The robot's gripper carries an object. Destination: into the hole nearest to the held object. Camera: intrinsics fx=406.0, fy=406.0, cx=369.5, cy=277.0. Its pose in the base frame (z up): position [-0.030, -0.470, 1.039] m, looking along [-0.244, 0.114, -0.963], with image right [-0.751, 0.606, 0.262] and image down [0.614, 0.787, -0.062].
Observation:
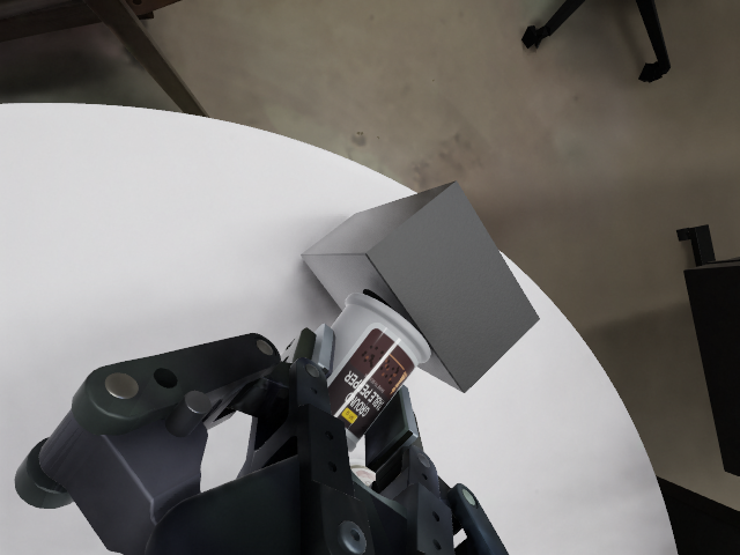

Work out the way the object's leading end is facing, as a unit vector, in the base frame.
[-0.98, -0.17, -0.11]
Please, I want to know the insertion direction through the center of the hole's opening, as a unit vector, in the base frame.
[-1.00, 0.00, 0.00]
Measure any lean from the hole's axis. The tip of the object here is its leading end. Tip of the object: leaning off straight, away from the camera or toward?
Away
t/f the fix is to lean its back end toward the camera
false
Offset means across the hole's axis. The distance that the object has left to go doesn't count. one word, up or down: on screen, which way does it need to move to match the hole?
down
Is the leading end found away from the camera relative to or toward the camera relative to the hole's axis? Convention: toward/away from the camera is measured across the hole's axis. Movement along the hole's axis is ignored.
toward
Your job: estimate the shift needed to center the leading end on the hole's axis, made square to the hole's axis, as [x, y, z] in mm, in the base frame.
[0.0, 5.4, -16.3]
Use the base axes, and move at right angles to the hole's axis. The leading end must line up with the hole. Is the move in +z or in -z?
-z
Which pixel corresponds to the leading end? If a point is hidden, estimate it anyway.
[389, 324]
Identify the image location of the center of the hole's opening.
[393, 325]
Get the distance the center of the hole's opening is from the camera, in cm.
19.9 cm
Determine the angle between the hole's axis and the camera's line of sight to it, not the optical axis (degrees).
77.7
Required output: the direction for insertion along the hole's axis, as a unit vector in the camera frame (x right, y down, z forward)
[0.75, -0.61, 0.24]
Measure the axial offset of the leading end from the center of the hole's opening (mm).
4.8
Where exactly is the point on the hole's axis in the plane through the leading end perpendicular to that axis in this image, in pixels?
[386, 331]
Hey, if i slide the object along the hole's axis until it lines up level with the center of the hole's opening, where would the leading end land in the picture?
[397, 317]
